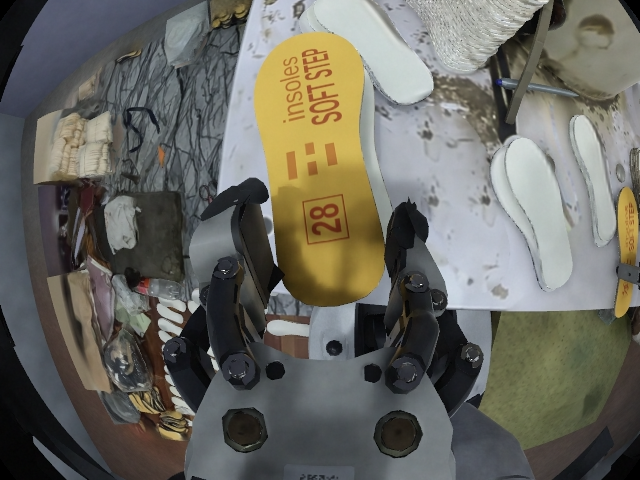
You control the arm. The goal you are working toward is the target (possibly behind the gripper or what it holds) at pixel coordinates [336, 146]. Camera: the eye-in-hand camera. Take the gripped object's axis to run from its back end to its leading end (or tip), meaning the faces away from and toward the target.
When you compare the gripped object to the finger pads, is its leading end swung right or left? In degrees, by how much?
Can't tell exactly from this view: probably between 13.0° left and 18.0° right. I'd look again from closer, or from another side.
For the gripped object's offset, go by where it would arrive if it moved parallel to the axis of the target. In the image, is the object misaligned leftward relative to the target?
Yes
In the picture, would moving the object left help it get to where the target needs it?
No
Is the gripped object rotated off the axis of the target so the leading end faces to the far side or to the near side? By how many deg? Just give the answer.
Near side, 13.0°
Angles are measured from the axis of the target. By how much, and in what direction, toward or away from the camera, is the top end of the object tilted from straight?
13.0° away from the camera
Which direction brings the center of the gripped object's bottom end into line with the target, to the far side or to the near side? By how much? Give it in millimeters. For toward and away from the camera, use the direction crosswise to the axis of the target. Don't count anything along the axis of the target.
Far side, 2.6 mm
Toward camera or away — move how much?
2.6 mm away from the camera.
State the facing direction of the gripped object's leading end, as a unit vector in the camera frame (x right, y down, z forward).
[0.19, 0.14, 0.97]
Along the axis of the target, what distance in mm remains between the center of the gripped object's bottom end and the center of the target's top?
Hard to tell at this size: roughly 37 to 59 mm. A closer look would settle it.
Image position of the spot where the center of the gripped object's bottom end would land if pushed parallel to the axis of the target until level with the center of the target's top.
(320, 155)
